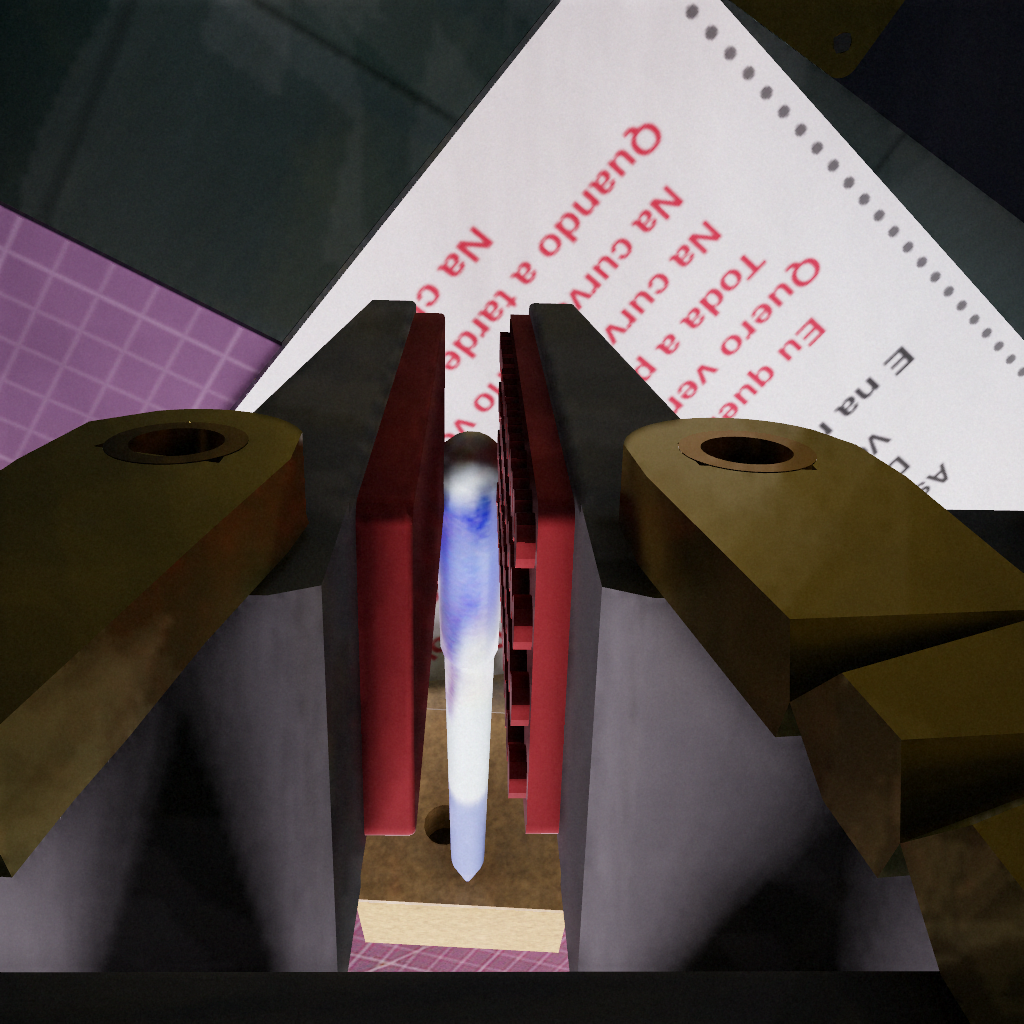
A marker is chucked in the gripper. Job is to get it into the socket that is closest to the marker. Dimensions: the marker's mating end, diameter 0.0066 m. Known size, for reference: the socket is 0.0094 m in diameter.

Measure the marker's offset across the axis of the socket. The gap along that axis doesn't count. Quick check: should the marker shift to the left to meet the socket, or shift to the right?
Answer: It should shift to the left.
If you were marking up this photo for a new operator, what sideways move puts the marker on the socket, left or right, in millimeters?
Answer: Left, 5.0 mm
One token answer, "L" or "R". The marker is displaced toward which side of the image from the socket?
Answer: R
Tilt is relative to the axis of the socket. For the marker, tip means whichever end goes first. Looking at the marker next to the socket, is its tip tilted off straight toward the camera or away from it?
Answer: Its tip is tilted off away from the camera.
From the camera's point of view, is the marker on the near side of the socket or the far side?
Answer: The near side.
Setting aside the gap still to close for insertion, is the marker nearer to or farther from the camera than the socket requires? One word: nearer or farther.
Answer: nearer
